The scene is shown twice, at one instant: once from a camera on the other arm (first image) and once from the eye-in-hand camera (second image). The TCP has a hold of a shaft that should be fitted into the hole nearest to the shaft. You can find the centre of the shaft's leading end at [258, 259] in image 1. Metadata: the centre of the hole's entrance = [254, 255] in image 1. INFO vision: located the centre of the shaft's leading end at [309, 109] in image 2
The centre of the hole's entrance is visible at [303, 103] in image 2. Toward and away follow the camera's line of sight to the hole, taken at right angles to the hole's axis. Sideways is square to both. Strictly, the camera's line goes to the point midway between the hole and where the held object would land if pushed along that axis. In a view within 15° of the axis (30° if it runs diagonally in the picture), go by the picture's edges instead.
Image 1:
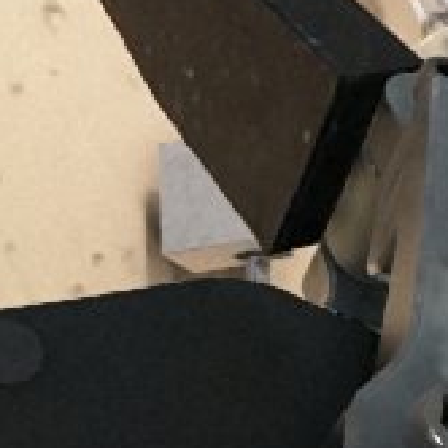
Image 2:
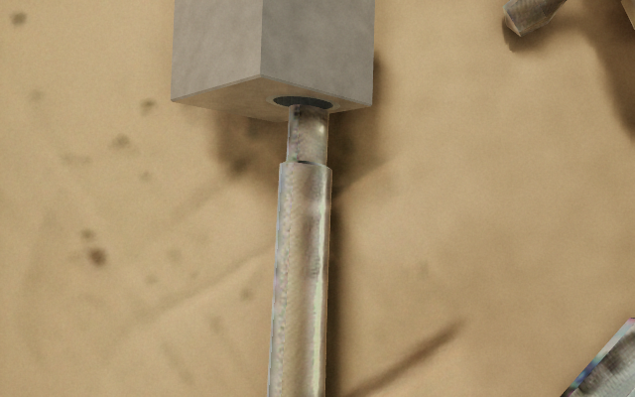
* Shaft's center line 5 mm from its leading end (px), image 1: [258, 273]
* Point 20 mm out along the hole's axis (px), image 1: [255, 309]
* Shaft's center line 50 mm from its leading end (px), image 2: [301, 290]
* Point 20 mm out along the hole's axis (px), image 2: [301, 174]
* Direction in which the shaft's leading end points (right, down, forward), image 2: [0.04, -1.00, 0.06]
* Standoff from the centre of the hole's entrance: 1.6 mm
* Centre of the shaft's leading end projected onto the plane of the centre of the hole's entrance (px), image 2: [309, 103]
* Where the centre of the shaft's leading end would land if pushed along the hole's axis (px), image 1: [258, 255]
